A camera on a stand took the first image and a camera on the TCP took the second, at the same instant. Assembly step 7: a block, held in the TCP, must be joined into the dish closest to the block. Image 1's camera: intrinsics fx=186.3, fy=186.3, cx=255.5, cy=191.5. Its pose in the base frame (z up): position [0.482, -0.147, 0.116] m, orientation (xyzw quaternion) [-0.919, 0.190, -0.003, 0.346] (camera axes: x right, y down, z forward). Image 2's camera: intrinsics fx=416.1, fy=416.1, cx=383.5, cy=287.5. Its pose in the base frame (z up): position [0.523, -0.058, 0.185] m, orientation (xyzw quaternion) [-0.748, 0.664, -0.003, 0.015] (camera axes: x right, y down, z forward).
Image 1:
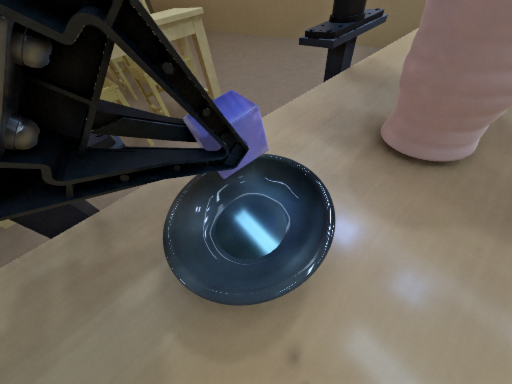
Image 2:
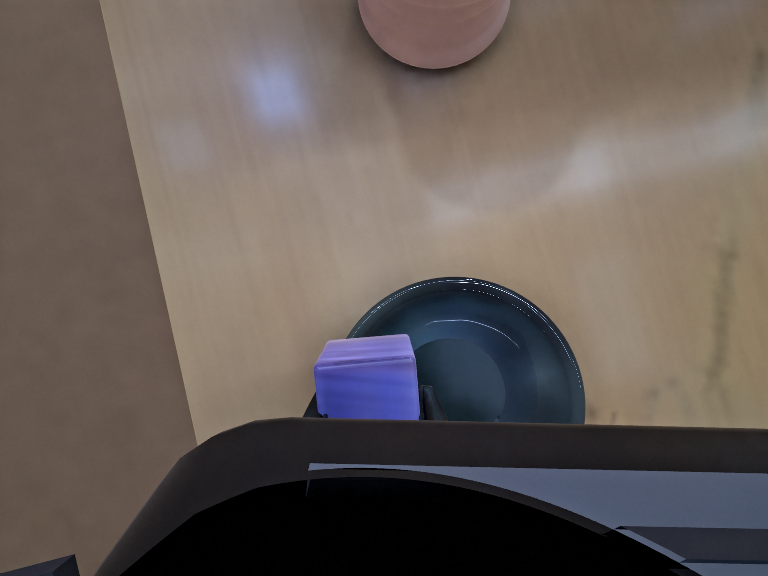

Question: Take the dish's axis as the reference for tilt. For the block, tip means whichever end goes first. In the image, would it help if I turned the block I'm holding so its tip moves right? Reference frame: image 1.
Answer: No
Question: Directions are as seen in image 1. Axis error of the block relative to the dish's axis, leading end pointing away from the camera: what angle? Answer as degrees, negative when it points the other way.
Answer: 3
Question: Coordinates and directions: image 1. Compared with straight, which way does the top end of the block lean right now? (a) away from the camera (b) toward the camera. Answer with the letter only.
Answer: b
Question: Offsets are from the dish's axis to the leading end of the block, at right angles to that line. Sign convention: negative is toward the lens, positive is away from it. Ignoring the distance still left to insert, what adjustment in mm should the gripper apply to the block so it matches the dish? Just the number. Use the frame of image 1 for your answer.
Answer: -31.2
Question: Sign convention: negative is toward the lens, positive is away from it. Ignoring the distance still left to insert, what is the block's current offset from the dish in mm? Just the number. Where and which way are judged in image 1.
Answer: 31.2
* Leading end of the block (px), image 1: (236, 153)
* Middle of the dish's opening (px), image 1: (245, 206)
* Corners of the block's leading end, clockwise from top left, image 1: (205, 156), (246, 130), (270, 150), (224, 180)
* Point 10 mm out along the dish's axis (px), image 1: (241, 195)
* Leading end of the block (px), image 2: (371, 382)
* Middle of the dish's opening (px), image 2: (455, 405)
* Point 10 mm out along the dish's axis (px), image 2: (460, 413)
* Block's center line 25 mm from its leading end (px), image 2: (369, 413)
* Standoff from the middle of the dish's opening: 12.3 mm
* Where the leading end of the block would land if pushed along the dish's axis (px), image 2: (373, 375)
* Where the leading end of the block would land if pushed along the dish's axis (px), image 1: (240, 168)
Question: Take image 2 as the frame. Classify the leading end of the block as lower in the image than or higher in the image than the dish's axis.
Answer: Higher
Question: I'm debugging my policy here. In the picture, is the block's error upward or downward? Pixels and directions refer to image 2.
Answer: Upward
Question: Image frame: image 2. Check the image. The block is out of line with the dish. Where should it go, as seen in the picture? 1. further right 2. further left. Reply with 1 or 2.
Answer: 1
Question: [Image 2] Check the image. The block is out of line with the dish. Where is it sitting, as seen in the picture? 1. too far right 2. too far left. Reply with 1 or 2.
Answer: 2
